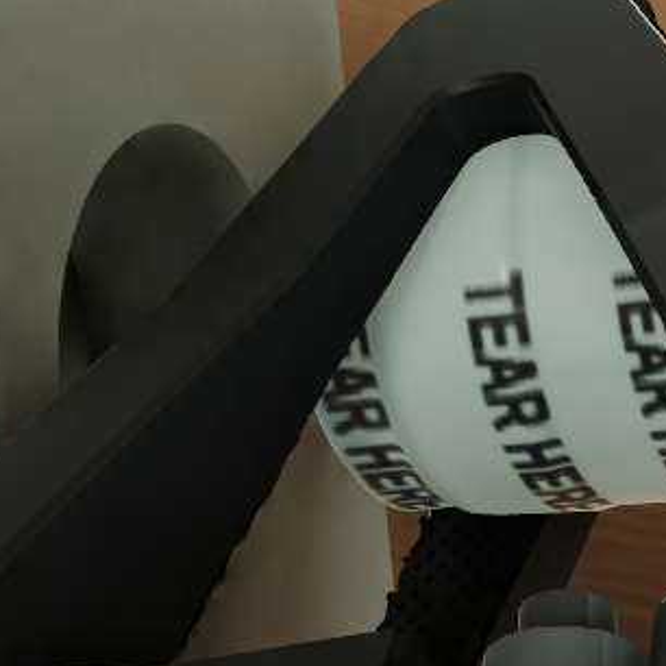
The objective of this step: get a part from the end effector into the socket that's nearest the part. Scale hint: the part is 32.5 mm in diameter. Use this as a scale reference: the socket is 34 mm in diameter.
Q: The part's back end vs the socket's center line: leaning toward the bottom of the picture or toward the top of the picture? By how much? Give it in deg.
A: up, 1 degree

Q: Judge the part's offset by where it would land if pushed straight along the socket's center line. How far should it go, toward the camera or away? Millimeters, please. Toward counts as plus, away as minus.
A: +7.0 mm

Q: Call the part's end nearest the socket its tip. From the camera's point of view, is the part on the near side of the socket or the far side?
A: The far side.

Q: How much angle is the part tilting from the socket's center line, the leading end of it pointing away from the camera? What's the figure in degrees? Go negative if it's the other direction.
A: 8

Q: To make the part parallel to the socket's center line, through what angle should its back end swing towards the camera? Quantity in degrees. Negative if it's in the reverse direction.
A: -8

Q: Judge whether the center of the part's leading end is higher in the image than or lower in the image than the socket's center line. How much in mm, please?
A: higher, 2.5 mm

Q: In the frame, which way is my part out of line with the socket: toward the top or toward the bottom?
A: top
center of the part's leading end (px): (395, 297)
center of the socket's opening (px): (187, 345)
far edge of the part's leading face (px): (482, 292)
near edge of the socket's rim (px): (58, 357)
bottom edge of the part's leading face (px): (411, 508)
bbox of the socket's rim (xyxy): [58, 123, 284, 584]
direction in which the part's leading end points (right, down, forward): [-0.90, 0.16, 0.41]
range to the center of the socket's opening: 11.6 cm
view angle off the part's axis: 61 degrees
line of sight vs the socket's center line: 61 degrees
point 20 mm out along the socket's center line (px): (434, 328)
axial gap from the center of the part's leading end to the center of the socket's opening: 14.4 mm
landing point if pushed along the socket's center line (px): (229, 310)
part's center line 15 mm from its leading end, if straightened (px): (582, 282)
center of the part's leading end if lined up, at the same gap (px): (362, 333)
